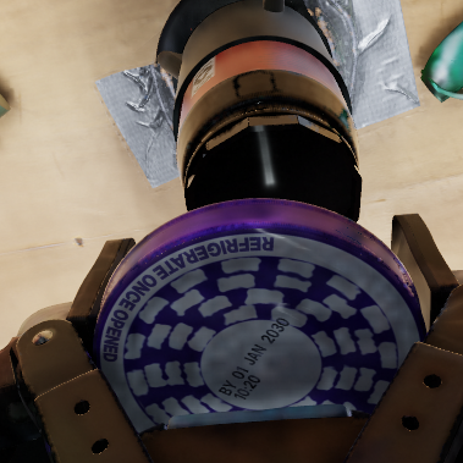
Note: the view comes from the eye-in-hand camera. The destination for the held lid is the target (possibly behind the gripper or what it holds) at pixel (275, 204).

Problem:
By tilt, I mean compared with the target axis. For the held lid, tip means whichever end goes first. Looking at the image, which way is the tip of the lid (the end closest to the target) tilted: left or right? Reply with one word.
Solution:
right
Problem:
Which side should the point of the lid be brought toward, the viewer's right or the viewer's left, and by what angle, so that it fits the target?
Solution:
The viewer's left, 3°
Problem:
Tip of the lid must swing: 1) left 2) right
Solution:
1
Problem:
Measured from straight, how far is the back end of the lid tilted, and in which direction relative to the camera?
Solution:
6°, toward the camera
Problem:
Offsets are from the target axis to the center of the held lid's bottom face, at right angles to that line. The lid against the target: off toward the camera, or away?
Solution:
toward the camera
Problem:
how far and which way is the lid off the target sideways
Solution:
8 mm left
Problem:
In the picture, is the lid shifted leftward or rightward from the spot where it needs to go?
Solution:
It's shifted leftward.
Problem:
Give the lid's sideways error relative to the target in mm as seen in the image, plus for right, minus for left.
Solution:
-8 mm
